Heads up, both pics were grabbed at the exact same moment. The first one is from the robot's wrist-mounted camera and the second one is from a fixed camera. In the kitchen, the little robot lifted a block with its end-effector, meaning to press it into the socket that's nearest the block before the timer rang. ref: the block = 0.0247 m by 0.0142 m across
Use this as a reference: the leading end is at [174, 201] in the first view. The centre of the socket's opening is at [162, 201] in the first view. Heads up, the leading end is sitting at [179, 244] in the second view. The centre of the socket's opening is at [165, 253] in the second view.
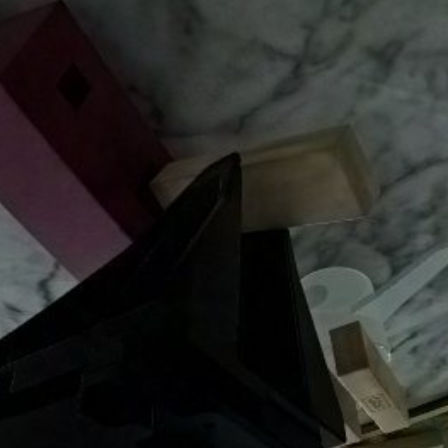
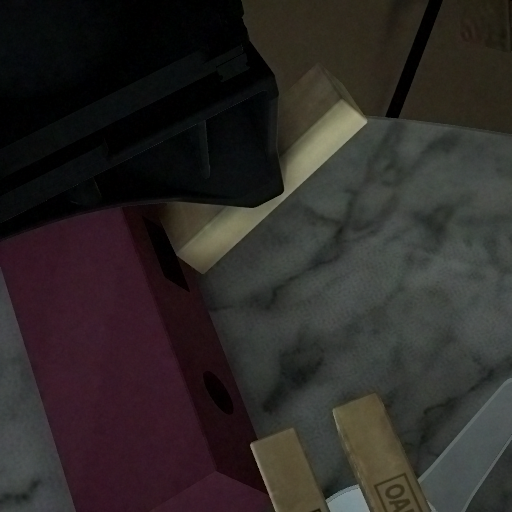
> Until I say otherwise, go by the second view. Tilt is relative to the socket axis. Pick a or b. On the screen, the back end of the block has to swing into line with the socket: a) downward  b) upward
a

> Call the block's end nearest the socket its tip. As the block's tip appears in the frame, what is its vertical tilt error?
Tip tilted down

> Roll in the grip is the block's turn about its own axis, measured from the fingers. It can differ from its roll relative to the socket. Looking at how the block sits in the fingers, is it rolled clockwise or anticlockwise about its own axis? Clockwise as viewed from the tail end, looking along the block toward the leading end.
clockwise

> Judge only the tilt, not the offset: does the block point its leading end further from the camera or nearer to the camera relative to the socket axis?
nearer

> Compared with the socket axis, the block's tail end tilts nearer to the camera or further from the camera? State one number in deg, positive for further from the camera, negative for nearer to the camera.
+3

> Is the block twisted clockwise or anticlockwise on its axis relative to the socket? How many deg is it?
clockwise, 15°

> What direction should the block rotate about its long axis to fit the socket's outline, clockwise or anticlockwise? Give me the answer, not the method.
anticlockwise
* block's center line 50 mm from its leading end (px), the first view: [287, 182]
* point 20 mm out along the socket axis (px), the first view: [207, 198]
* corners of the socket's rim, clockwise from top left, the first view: [151, 160], [187, 206], [172, 240], [134, 194]
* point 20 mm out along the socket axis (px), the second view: [213, 222]
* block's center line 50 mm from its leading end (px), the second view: [286, 143]
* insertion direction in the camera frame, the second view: [-0.81, 0.52, 0.28]
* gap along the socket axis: 5.8 mm
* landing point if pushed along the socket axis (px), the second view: [165, 253]
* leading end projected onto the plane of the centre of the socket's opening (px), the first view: [161, 201]

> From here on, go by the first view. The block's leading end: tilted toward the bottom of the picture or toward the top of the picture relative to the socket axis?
down

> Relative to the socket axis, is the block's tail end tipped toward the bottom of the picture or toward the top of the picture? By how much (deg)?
up, 4°
